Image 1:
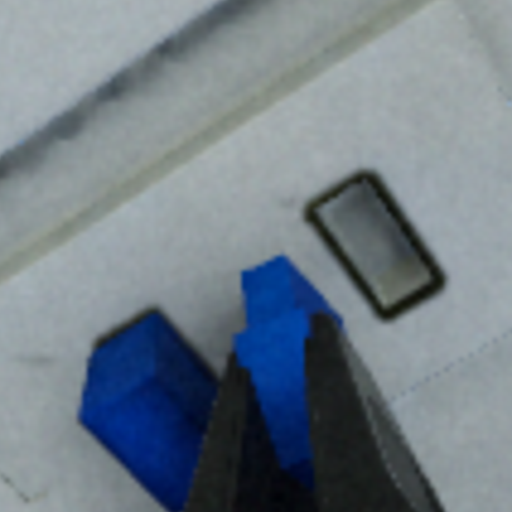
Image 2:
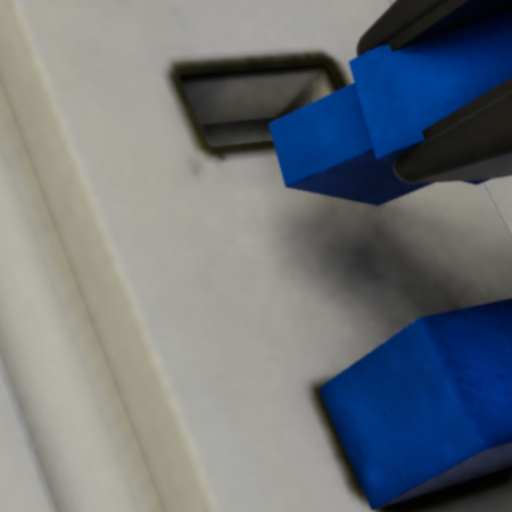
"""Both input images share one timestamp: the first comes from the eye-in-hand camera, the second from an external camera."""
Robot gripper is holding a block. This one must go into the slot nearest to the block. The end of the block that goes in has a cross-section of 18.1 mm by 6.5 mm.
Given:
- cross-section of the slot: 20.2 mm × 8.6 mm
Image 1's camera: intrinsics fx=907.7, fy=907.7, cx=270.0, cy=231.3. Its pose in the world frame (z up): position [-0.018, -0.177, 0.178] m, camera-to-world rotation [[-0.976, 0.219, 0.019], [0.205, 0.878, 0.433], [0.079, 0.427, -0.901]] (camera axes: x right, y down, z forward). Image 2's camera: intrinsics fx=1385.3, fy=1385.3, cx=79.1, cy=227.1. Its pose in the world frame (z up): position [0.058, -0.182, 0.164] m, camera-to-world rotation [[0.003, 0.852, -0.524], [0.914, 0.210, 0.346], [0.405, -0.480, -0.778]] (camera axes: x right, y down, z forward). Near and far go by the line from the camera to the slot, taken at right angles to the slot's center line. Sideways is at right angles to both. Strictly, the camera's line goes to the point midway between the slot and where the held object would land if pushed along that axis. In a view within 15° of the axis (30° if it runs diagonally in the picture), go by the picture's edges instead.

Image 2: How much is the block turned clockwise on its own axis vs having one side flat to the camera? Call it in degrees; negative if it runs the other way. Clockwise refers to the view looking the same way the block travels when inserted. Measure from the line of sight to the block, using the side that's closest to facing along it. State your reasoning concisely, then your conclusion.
Across its leading end, its midline runs from (316, 136) to (334, 197)
Square to the camera, that would run from (311, 136) to (339, 197)
So it's rolled about 18° clockwise
So: 18
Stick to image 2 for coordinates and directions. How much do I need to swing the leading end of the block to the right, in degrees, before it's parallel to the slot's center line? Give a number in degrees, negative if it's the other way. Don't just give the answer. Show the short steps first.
Leading end at (325, 166)
10 mm back along its center line: (417, 125)
If it were straight, that would be at (385, 109)
The difference has a component of 34.8 px to the right
At about 11.08 px/mm, that's 34.8 / 11.08 = 3.1 mm
Its rear end leans asin(3.1 / 10) = 18° that way, so its leading end points to the left
So: 18
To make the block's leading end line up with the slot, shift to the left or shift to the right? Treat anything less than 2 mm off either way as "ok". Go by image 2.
left
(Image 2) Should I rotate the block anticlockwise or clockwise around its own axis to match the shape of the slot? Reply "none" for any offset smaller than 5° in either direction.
none
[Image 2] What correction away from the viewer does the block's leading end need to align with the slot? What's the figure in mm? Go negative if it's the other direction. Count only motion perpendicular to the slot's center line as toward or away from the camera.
9.9
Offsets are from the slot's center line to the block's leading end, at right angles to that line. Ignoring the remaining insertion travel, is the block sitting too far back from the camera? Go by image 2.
No.
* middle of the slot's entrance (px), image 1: (377, 248)
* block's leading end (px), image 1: (293, 296)
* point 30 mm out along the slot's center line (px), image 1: (426, 367)
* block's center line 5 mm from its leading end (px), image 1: (299, 326)
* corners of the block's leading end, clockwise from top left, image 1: (239, 272), (283, 252), (342, 318), (302, 335)
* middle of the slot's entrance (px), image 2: (271, 103)
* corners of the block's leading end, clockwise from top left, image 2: (266, 123), (361, 147), (379, 206), (284, 188)
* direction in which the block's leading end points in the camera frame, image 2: [-0.74, 0.35, 0.58]
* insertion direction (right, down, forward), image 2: [-0.40, 0.48, 0.78]
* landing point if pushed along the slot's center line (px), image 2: (282, 207)
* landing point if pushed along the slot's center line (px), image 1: (287, 268)
